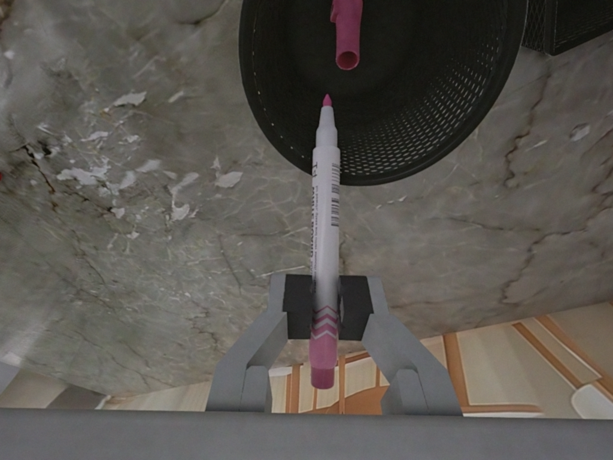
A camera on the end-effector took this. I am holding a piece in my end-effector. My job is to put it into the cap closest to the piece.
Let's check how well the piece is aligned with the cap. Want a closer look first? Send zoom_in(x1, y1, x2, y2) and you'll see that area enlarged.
zoom_in(190, 0, 430, 240)
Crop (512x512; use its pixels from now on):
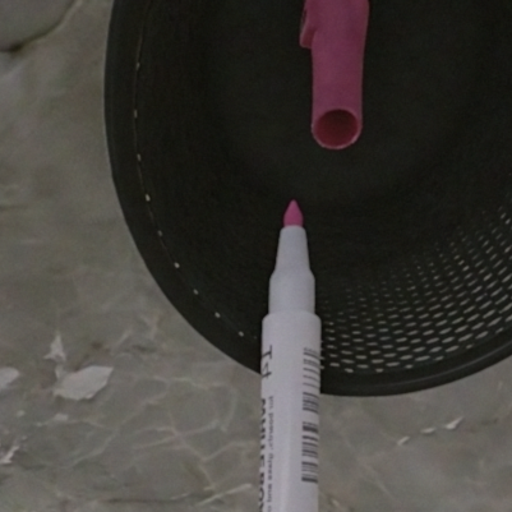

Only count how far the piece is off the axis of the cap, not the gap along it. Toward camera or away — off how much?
8 mm toward the camera.

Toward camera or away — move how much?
8 mm away from the camera.

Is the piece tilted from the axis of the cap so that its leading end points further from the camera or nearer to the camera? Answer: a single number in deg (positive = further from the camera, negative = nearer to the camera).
-11

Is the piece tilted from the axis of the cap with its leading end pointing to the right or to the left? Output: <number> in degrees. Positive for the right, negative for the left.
-1

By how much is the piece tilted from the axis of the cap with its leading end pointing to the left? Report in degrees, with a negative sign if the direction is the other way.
1
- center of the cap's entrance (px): (336, 128)
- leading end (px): (293, 202)
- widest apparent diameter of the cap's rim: 43 px
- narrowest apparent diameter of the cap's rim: 37 px
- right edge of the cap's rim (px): (358, 127)
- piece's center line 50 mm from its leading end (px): (289, 456)
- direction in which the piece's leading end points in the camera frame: [0.02, -0.99, 0.11]
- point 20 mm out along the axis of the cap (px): (335, 201)
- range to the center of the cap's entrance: 15.3 cm

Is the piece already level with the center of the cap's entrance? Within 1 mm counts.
no
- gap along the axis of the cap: 28 mm
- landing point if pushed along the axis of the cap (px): (298, 95)
